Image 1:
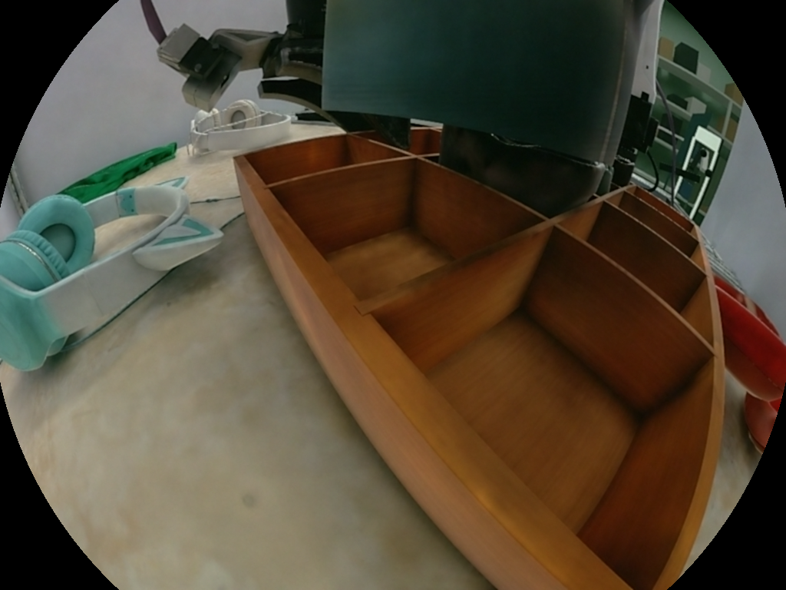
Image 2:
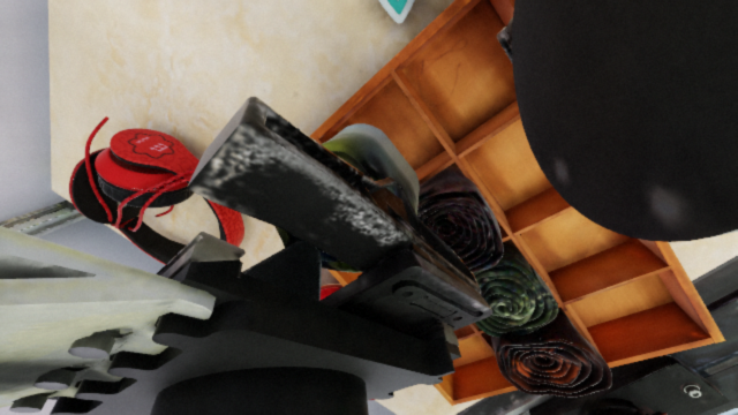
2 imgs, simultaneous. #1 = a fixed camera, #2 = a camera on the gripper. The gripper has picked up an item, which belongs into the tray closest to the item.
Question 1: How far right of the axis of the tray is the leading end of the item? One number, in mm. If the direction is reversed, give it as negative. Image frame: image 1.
21.3
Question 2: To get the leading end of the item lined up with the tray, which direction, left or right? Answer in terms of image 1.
Left
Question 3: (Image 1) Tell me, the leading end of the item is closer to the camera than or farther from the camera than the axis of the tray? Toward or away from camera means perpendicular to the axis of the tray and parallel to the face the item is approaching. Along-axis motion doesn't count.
Closer
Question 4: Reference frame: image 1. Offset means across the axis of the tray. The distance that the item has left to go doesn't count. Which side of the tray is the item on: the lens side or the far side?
the lens side
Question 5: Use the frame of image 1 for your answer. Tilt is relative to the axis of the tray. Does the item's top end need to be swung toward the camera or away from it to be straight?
The top end needs to be swung toward the camera.
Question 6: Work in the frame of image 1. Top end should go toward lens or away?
toward
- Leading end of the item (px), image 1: (475, 123)
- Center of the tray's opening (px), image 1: (401, 195)
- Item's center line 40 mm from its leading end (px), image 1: (492, 4)
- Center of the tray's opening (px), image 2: (382, 148)
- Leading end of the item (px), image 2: (360, 182)
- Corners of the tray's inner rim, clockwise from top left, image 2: (318, 138), (390, 72), (452, 158), (376, 209)
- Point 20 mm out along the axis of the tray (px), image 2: (377, 154)
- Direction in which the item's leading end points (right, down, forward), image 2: [0.18, -0.45, 0.88]
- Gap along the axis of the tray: 31.6 mm
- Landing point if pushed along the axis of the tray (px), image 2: (369, 170)
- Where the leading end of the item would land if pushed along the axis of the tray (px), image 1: (459, 214)
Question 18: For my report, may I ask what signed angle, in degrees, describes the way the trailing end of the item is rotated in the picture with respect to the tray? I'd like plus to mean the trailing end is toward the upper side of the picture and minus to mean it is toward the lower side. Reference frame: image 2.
-2.1°
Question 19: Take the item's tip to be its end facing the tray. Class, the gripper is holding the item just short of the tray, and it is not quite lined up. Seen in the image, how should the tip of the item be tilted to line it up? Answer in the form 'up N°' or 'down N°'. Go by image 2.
down 2.1°
